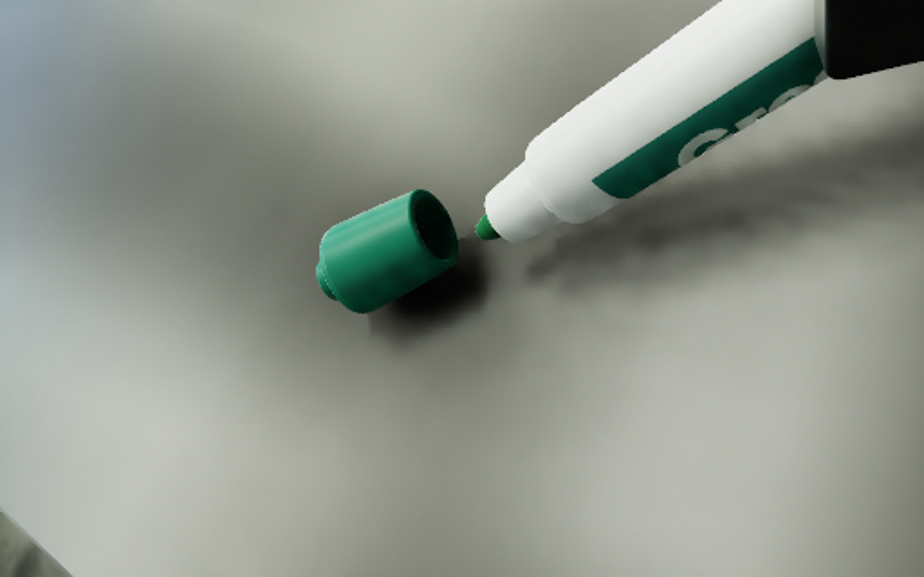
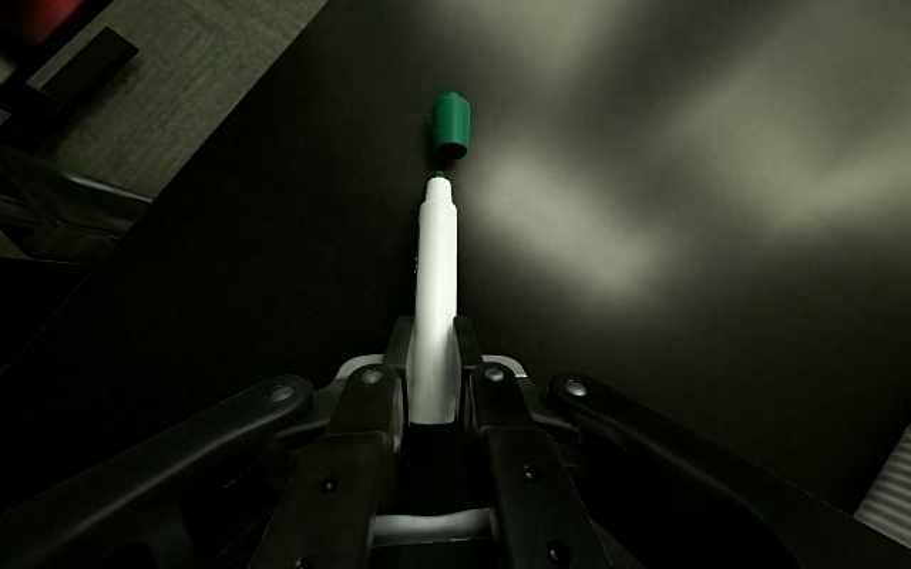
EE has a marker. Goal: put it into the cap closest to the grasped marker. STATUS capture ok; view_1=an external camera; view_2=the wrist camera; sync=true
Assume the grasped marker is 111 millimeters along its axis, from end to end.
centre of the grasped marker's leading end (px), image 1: x=481, y=233
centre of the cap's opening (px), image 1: x=435, y=228
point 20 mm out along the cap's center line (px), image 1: x=520, y=189
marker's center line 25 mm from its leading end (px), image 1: x=576, y=170
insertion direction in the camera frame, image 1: [-0.81, 0.33, 0.49]
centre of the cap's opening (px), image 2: x=450, y=152
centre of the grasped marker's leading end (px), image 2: x=439, y=172
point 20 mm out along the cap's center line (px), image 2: x=450, y=191
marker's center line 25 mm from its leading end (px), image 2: x=438, y=216
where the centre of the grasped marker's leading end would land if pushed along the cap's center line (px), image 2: x=440, y=152
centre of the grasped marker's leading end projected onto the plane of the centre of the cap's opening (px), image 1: x=437, y=252
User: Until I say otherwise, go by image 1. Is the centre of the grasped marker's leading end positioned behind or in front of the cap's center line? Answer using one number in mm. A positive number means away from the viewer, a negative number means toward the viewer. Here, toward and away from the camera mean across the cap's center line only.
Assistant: -3
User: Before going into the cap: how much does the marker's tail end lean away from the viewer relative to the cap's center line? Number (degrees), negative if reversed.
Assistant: -11
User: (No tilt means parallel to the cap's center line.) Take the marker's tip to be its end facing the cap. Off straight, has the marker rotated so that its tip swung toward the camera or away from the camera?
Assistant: Away from the camera
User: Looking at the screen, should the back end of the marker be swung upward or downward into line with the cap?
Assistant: downward
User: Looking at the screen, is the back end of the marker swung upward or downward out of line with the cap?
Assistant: upward
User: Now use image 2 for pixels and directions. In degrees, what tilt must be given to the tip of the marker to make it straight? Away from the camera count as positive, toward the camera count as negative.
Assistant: -14°
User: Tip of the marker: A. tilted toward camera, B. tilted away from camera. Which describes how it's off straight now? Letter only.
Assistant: B
